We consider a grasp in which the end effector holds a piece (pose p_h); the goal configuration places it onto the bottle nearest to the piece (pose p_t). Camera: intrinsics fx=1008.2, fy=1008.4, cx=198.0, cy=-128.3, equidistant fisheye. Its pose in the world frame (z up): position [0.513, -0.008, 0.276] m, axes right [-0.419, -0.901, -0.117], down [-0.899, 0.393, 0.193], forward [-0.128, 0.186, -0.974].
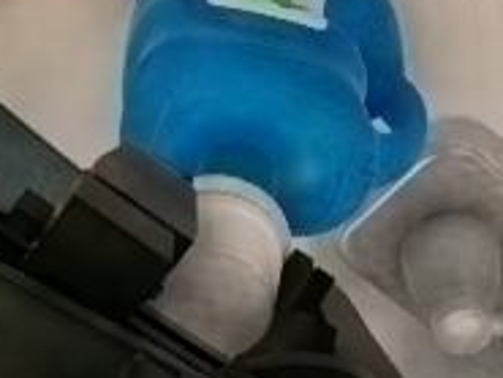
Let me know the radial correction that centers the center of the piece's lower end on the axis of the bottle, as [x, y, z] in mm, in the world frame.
[-3.5, 0.3, 0.0]
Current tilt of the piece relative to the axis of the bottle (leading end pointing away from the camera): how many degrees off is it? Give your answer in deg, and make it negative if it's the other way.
+9
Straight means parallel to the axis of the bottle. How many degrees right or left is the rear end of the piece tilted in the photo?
2° right.
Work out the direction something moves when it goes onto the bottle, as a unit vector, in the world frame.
[0.00, 0.00, -1.00]
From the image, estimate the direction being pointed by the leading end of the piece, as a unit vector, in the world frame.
[-0.10, 0.11, -0.99]
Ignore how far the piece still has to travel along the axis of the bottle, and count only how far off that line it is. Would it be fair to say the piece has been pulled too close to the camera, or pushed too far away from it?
pulled
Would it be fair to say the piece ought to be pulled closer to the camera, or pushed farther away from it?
pushed
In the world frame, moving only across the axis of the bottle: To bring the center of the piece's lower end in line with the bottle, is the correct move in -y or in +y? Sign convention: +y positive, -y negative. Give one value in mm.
+0.3
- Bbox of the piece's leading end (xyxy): [141, 173, 290, 306]
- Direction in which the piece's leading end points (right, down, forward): [0.06, -0.05, 1.00]
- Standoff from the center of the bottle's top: 17.2 mm
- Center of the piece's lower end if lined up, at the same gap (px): (222, 258)
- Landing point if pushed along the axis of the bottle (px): (225, 192)
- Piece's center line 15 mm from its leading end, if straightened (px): (205, 292)
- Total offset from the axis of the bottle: 3.5 mm
